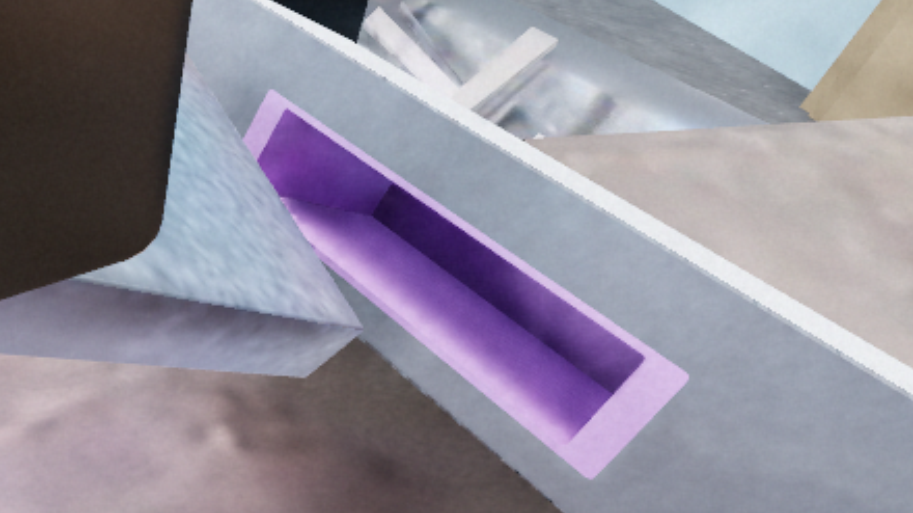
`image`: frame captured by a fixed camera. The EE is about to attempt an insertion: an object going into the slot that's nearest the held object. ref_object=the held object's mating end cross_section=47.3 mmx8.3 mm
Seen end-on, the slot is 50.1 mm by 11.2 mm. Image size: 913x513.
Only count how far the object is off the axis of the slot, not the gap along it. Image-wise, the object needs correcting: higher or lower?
Lower

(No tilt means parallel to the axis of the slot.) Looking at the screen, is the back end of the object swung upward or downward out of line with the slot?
upward

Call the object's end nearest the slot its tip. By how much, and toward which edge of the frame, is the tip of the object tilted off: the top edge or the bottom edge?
5° toward the bottom edge

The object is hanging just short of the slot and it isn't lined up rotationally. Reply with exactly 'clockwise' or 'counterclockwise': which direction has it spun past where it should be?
clockwise

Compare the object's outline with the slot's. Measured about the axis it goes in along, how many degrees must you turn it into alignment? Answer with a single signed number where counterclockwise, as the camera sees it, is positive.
+15 degrees

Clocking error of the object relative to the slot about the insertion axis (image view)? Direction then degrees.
CW 15 deg

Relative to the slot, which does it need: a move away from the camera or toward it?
toward

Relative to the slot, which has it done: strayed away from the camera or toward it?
away

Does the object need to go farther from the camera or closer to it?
Closer to the camera, by 17 mm.
